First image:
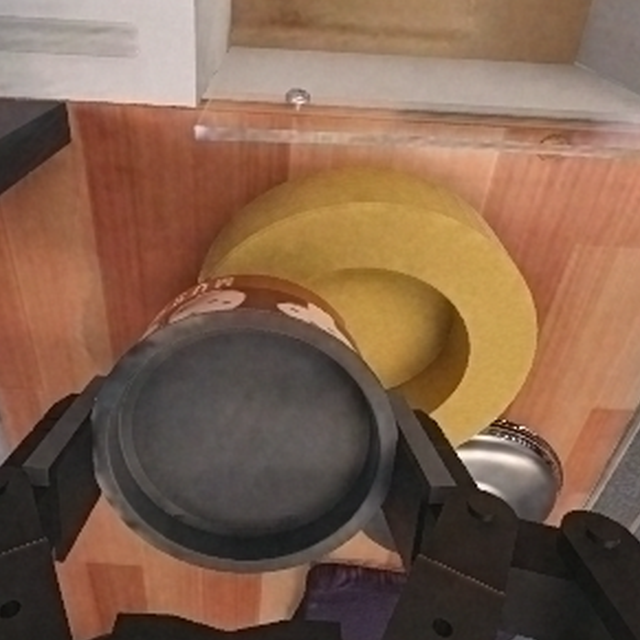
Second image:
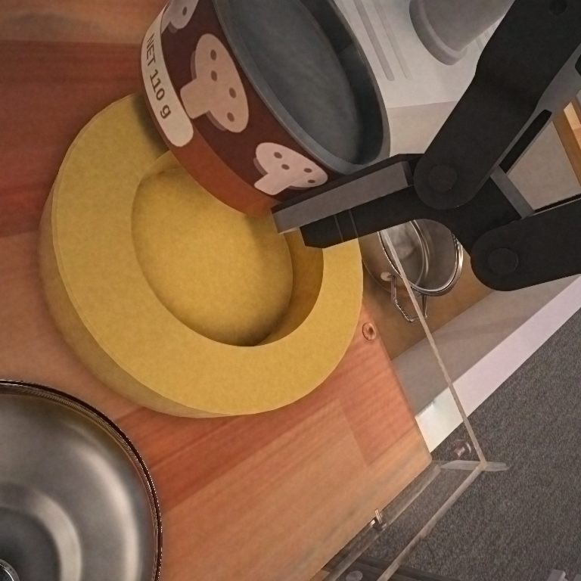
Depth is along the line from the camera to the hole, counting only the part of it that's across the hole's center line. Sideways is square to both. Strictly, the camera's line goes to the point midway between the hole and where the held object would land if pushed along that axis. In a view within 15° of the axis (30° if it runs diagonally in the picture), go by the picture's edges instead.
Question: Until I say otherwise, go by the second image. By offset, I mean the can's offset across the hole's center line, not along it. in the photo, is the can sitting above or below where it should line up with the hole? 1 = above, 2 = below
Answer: 1
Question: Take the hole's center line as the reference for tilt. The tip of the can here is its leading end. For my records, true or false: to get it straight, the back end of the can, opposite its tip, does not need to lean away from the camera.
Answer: True
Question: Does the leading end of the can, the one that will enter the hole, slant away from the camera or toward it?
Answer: toward
